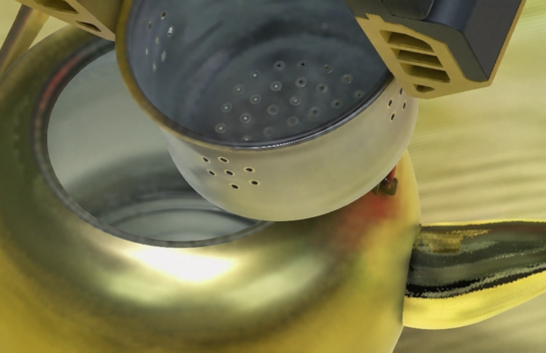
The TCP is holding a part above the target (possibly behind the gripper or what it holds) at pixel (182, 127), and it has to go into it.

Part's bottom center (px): (294, 120)
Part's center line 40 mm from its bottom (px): (265, 28)
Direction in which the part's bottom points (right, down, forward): [0.20, 0.54, 0.82]
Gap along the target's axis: 15.8 mm
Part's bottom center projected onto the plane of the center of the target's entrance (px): (293, 160)
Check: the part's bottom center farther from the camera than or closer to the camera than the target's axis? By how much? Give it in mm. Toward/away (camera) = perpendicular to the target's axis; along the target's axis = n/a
Closer, 10.7 mm
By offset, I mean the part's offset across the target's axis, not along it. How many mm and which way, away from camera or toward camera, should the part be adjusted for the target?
10.7 mm away from the camera.
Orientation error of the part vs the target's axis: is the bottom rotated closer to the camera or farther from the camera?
Farther
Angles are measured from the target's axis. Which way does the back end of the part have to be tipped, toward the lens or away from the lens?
Away from the lens
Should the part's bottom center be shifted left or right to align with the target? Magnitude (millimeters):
Left, 29.0 mm
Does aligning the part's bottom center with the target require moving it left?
Yes
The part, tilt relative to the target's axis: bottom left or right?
Right
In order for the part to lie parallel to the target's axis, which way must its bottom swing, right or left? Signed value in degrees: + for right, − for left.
-12
